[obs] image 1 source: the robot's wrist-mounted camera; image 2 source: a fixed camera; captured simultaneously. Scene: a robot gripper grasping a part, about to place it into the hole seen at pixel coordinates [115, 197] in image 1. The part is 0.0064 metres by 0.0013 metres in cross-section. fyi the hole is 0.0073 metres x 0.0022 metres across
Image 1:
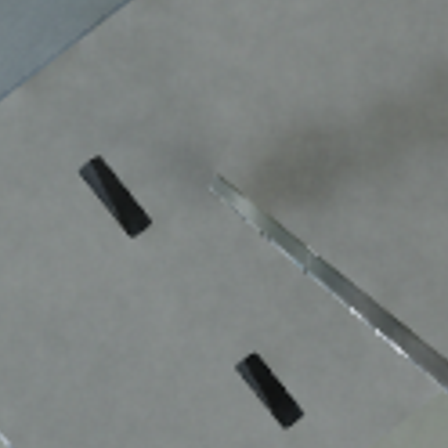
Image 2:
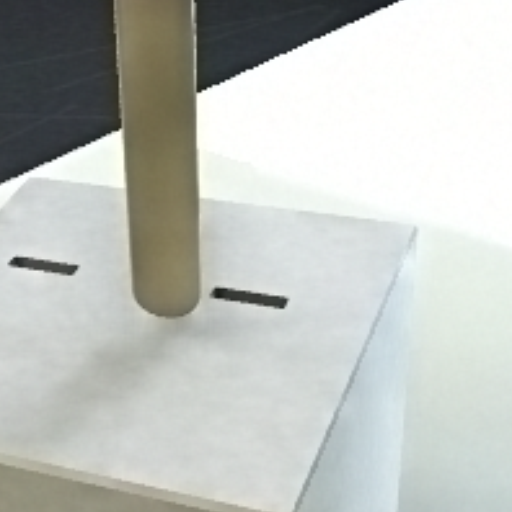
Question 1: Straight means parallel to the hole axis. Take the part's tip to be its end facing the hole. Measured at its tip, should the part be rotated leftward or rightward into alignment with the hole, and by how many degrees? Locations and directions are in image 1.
Rightward, 4°
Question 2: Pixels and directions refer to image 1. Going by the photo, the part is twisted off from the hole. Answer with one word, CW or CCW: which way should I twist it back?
CW
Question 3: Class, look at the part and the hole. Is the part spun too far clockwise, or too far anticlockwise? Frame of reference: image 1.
anticlockwise
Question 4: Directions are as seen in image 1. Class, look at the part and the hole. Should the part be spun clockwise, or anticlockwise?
clockwise
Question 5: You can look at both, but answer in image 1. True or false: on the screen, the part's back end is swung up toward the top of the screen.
True
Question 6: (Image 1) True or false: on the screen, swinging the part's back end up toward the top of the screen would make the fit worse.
True
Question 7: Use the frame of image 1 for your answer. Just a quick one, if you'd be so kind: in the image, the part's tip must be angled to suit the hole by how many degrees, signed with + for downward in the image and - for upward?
-3°
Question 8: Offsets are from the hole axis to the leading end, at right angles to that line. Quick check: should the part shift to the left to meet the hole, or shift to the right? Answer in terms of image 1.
It should shift to the left.
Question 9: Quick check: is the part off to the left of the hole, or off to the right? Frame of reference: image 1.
It's off to the right.
